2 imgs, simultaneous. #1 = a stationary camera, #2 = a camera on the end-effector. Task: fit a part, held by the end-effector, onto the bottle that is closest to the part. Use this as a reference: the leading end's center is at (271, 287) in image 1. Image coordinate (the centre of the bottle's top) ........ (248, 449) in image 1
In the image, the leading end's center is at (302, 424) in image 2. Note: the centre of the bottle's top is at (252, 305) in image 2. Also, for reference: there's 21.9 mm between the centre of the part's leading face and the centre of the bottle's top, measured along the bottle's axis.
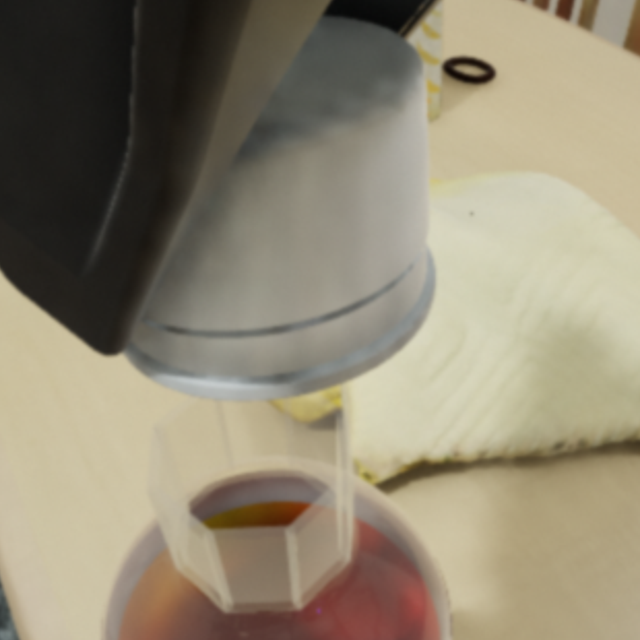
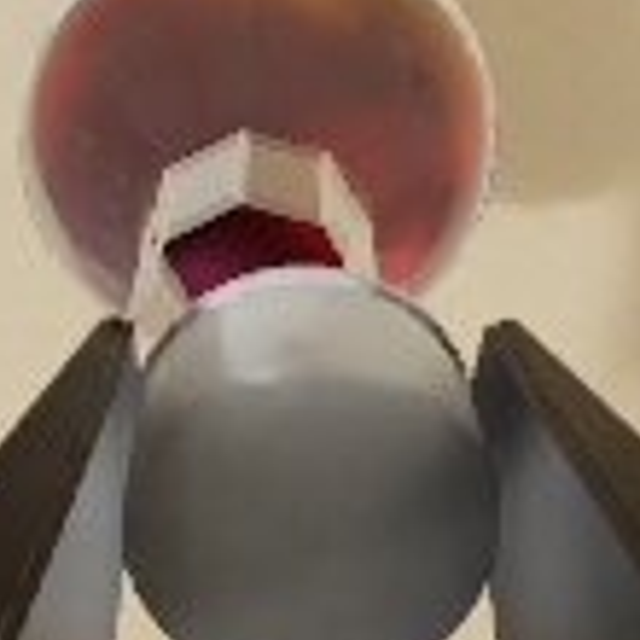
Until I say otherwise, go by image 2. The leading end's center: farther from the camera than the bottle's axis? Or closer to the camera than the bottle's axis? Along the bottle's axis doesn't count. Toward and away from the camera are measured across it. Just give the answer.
Farther

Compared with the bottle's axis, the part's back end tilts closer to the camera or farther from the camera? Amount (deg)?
Closer, 4°

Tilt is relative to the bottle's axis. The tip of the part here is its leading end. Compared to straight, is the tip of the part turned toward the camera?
No

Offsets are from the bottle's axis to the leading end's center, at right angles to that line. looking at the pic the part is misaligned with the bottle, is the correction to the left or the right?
to the left

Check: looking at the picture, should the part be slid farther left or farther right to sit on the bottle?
Farther left
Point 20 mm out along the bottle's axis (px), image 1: (226, 325)
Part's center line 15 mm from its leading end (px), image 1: (244, 152)
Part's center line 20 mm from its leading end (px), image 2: (308, 522)
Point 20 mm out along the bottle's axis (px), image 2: (249, 392)
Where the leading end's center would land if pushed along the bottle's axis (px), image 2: (300, 326)
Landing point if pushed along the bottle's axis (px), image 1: (285, 427)
